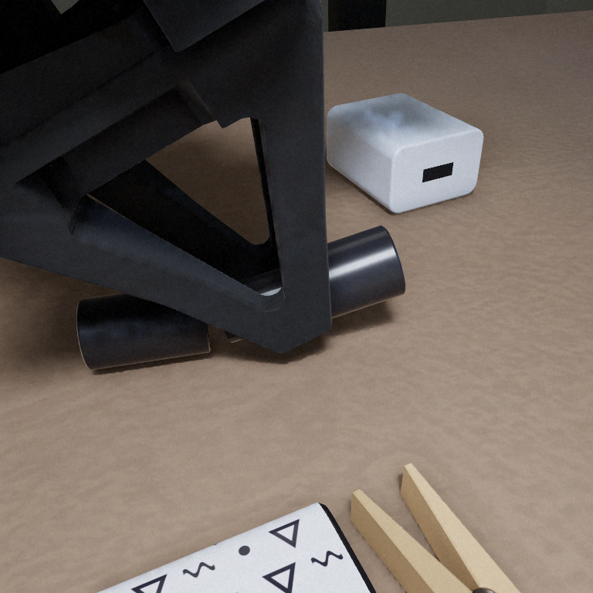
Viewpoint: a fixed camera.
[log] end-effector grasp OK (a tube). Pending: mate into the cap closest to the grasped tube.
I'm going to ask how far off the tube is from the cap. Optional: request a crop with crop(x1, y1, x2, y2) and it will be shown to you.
crop(120, 170, 430, 480)
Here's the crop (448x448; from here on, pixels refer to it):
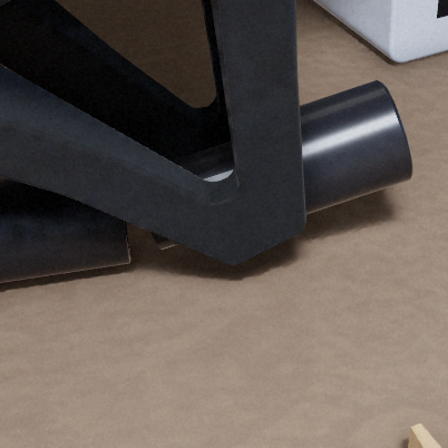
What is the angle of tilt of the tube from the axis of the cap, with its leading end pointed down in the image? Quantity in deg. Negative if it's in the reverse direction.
10.2
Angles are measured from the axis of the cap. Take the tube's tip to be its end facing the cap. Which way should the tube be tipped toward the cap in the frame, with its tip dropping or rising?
rising
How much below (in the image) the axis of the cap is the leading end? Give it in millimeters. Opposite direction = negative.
0.4
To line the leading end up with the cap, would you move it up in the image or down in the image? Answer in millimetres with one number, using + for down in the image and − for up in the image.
-0.4
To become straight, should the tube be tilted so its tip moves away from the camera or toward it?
It should be tilted so its tip moves toward the camera.
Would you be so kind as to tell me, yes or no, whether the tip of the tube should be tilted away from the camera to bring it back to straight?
No
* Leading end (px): (149, 211)
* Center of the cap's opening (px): (123, 212)
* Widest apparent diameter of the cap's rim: 89 px
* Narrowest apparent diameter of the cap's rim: 1 px
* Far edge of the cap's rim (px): (124, 212)
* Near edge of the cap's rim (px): (123, 212)
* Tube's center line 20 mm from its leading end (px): (262, 173)
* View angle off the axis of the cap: 89.1°
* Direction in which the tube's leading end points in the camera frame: [-0.95, 0.32, 0.02]
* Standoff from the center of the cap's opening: 4.3 mm
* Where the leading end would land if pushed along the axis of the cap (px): (123, 214)
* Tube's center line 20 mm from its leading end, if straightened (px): (265, 194)
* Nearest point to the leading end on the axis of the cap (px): (148, 209)
